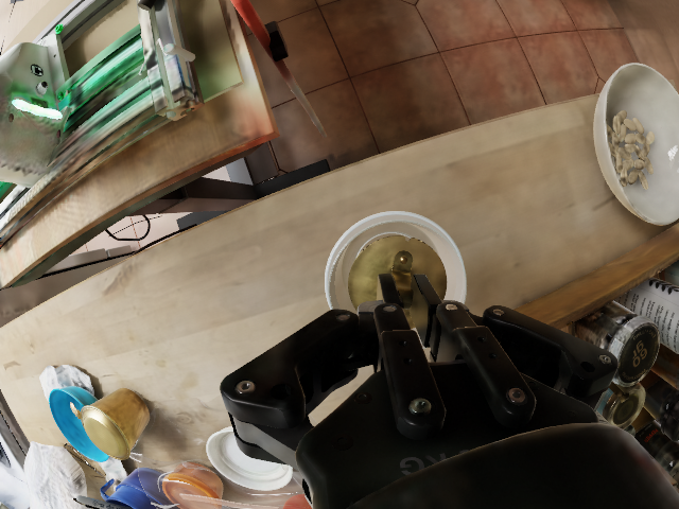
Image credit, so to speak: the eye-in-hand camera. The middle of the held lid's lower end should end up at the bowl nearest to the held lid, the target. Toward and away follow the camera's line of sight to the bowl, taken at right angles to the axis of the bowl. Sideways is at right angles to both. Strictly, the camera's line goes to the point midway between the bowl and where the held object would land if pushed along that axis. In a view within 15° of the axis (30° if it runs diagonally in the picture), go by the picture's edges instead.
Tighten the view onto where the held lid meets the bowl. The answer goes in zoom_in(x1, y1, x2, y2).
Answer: zoom_in(250, 110, 530, 390)
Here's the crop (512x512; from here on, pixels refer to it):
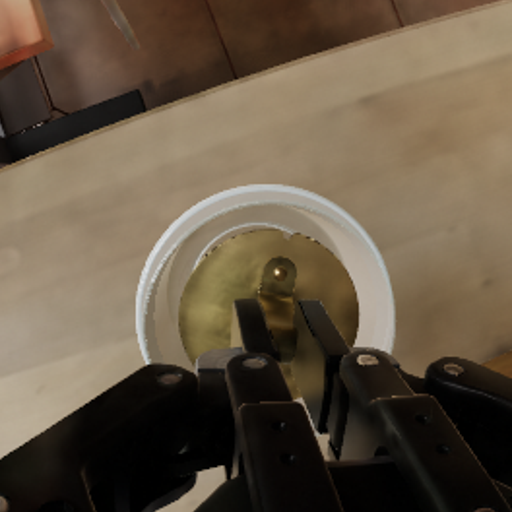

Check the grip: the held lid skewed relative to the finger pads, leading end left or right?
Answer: Right

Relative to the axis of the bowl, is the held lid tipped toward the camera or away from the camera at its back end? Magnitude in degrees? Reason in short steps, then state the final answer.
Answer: If it were straight, the held lid would be seen about 15° from end-on
It's seen about 16° from end-on
Its back end leans 16 - 15 = 1° away from the camera, so its leading end points toward the camera
Answer: Away, 1°

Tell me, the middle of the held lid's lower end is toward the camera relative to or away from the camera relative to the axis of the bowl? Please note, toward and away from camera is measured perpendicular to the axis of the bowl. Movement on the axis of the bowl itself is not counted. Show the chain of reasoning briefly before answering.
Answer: Leading end at (269, 319), bowl at (270, 330)
Gap along the axis ≈ 1.3 mm
Pushed straight in, it lands at (269, 318)
Its miss has a component of 12.6 px toward the camera
Scale that way ≈ 2.91 px/mm
Offset = 12.6 / 2.91 = 4.3 mm
Answer: Toward

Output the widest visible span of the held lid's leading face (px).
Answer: 180 px

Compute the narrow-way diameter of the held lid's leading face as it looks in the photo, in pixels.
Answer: 172 px

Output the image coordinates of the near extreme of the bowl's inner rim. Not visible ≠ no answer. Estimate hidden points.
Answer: (229, 210)

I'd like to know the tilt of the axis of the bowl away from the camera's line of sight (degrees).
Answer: 16°

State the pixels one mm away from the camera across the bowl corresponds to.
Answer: 2.9

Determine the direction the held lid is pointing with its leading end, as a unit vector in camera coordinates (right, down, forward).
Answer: [0.11, -0.18, 0.98]

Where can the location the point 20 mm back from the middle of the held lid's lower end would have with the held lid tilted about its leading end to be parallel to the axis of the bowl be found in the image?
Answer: (275, 335)
